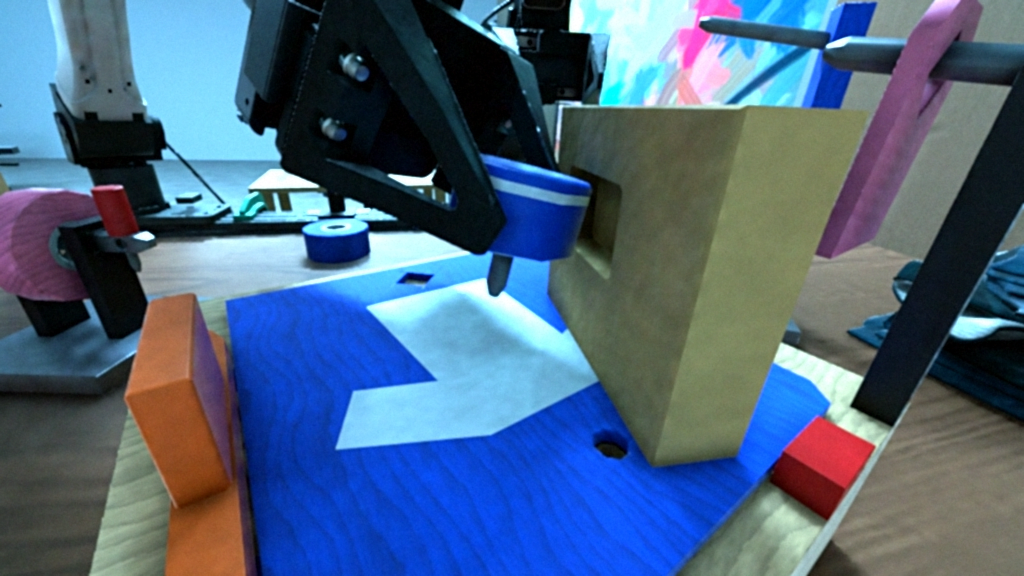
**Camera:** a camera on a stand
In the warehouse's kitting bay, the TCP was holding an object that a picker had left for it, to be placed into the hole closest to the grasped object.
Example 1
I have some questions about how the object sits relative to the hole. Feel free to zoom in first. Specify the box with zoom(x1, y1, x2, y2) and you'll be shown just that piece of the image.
zoom(400, 60, 700, 360)
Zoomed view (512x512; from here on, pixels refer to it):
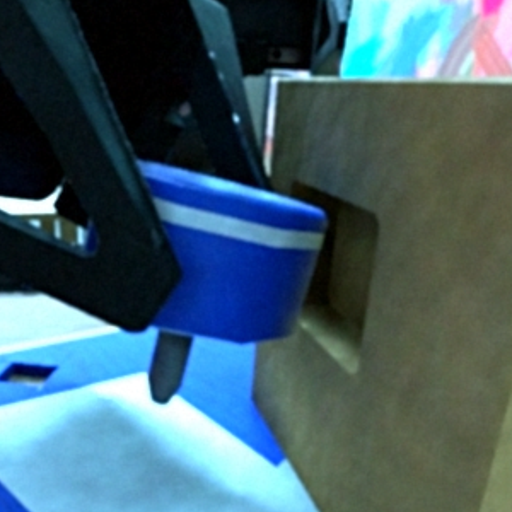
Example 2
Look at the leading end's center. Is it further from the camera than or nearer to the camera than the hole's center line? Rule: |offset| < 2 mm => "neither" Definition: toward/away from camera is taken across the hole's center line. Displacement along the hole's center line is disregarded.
neither
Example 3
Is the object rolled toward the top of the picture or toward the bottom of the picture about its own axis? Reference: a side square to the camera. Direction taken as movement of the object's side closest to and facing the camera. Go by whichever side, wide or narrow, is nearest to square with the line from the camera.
down
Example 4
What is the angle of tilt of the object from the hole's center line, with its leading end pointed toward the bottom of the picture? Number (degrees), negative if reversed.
12
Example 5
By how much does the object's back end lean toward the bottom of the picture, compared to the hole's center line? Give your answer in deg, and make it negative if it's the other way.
-12
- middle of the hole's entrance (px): (320, 267)
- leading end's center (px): (297, 269)
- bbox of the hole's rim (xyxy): [279, 177, 381, 379]
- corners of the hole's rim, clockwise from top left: (291, 177), (381, 215), (355, 379), (279, 302)
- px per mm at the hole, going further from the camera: 1.8
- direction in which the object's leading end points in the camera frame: [0.96, 0.17, 0.22]
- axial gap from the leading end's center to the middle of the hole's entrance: 5.1 mm
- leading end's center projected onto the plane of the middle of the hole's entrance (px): (320, 269)
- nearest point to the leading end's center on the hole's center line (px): (297, 268)
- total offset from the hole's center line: 0.3 mm
